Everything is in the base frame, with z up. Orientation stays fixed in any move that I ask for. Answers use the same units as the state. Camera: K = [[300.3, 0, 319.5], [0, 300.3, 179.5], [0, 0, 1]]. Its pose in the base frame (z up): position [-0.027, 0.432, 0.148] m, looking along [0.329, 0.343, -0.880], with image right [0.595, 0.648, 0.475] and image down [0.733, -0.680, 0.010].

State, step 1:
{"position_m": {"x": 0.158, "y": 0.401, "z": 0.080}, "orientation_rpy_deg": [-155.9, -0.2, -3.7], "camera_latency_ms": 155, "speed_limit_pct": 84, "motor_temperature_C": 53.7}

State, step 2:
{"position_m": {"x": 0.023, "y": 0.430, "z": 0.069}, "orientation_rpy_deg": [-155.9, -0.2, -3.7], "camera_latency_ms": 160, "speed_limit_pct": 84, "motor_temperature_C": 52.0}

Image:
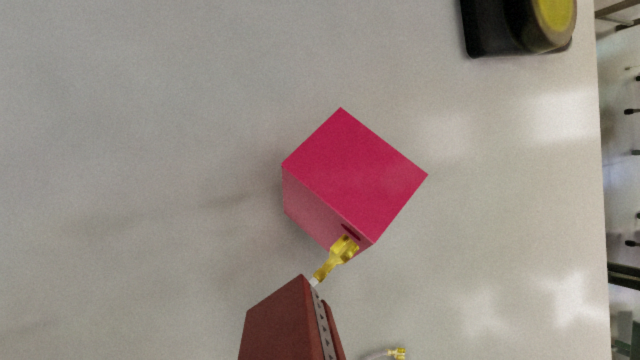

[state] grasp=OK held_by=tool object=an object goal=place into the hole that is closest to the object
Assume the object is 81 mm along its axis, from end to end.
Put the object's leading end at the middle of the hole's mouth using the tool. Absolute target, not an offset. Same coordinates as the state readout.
{"x": 0.021, "y": 0.432, "z": 0.068}
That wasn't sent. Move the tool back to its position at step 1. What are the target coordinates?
{"x": 0.158, "y": 0.401, "z": 0.080}
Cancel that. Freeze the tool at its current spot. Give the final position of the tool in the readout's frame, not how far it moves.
{"x": 0.023, "y": 0.430, "z": 0.069}
